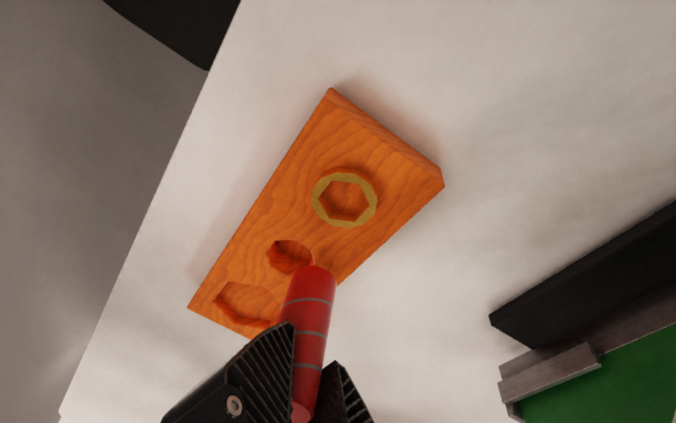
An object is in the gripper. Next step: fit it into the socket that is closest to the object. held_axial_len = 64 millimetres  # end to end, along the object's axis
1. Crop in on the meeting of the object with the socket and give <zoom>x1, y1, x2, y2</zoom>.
<zoom>260, 210, 440, 390</zoom>
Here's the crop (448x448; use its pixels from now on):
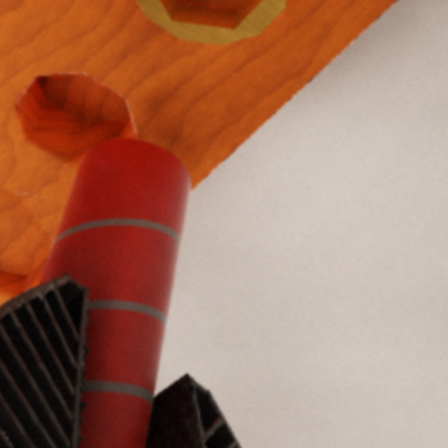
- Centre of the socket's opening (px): (74, 121)
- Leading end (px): (135, 176)
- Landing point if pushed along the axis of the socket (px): (147, 129)
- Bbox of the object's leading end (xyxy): [78, 134, 191, 215]
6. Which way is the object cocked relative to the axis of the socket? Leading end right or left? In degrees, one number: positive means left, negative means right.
0
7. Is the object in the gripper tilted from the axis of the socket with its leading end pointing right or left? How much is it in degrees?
0 deg
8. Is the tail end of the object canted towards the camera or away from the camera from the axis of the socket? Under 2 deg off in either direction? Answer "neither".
neither
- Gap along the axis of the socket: 14 mm
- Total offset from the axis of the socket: 17 mm
